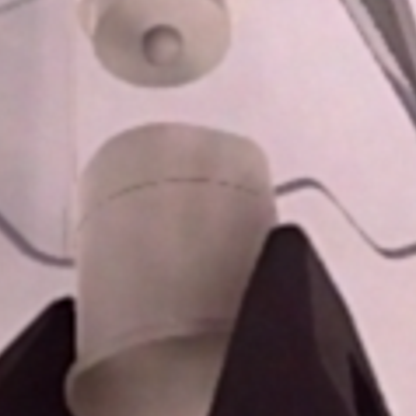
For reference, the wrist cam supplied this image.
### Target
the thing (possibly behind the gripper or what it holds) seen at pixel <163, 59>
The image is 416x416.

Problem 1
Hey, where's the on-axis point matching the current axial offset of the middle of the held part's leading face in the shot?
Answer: [172, 165]
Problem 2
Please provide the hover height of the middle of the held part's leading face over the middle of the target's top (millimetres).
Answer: 18
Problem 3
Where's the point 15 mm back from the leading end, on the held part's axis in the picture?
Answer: [183, 294]
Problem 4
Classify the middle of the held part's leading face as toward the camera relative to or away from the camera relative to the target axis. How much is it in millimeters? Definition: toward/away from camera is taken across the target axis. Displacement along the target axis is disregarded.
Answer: 3 mm away
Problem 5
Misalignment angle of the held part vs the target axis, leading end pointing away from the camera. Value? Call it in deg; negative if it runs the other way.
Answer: -5.9
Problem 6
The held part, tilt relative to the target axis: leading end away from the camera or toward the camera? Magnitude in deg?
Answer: 5.9° toward
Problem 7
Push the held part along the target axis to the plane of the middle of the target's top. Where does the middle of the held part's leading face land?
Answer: [163, 74]
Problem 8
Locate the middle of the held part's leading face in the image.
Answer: [172, 179]
